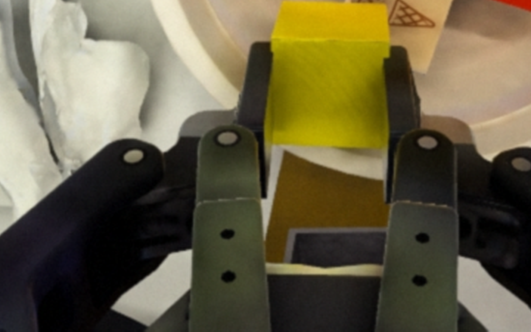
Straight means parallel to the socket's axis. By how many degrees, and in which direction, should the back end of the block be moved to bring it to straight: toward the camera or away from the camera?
3.4°, toward the camera

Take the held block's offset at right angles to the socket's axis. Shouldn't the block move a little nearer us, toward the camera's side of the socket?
Yes

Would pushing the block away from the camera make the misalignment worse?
Yes

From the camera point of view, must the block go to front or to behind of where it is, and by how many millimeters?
To front, 4.1 mm

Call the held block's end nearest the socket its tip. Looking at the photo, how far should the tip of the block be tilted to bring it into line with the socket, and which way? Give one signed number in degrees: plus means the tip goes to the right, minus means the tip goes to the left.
5.3°

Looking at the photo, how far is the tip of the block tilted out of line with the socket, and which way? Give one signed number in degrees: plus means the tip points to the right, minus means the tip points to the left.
-5.3°
